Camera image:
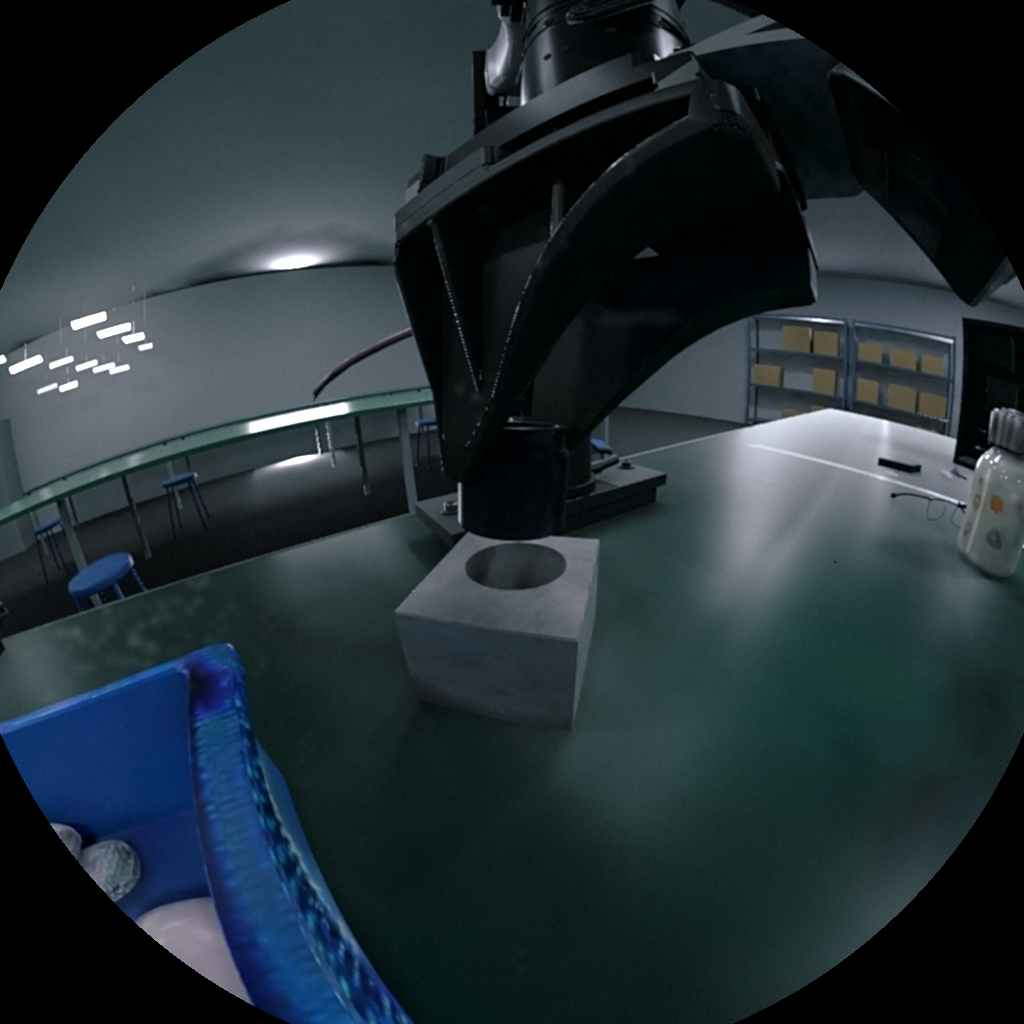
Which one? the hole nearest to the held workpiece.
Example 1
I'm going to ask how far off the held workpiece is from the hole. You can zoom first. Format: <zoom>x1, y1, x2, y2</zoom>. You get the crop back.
<zoom>400, 370, 720, 690</zoom>
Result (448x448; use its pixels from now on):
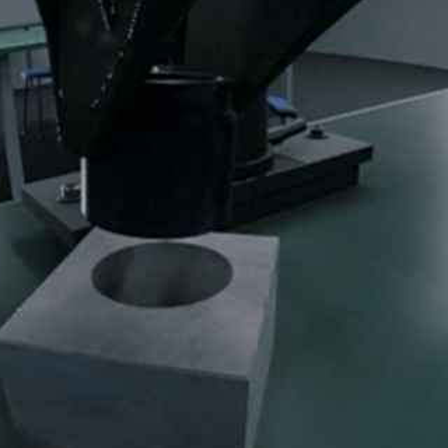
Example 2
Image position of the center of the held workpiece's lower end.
(155, 215)
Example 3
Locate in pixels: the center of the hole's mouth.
(161, 271)
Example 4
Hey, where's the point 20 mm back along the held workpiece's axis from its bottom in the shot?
(157, 139)
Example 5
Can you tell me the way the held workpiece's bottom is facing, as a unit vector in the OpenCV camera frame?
[-0.02, 0.95, 0.30]
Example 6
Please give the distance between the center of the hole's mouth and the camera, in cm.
15.4 cm
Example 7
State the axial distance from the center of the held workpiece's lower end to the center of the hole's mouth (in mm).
20
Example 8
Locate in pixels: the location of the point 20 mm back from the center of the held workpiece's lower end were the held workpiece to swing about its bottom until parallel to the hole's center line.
(151, 140)
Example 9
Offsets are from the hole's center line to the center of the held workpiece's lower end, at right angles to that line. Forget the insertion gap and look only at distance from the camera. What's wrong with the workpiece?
Too close to the camera.
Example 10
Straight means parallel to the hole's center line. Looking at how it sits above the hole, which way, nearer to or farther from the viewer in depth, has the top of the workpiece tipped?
Away from the viewer
